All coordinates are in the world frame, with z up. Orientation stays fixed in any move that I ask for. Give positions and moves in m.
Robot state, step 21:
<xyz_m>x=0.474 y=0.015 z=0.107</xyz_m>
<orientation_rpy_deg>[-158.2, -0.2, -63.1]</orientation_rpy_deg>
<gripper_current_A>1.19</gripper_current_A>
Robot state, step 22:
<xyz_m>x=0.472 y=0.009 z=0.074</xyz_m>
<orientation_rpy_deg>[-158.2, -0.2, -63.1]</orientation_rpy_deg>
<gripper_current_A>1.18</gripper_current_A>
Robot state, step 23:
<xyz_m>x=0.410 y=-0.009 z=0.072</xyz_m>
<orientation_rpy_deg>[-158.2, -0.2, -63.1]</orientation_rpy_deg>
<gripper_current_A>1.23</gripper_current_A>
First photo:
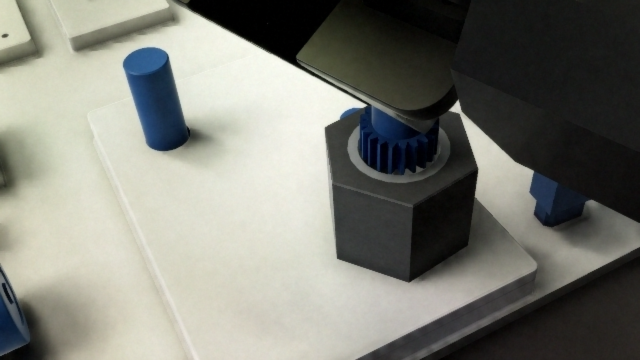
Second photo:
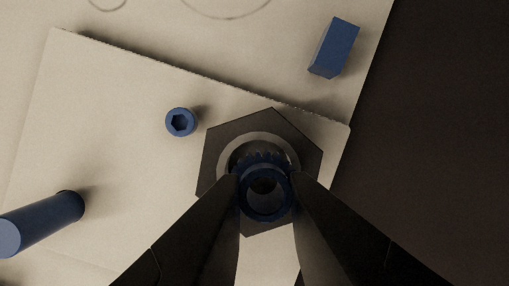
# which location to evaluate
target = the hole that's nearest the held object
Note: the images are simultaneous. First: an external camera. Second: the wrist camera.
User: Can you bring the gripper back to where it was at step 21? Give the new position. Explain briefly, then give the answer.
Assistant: Now at x=0.410 y=-0.009 z=0.072
Move by x=0.064 y=0.024 z=0.035
x: 0.410 + 0.064 = 0.474
y: -0.009 + 0.024 = 0.015
z: 0.072 + 0.035 = 0.107
Answer: x=0.474 y=0.015 z=0.107
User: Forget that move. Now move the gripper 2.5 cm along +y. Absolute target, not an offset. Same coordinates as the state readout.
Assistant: x=0.410 y=0.016 z=0.072
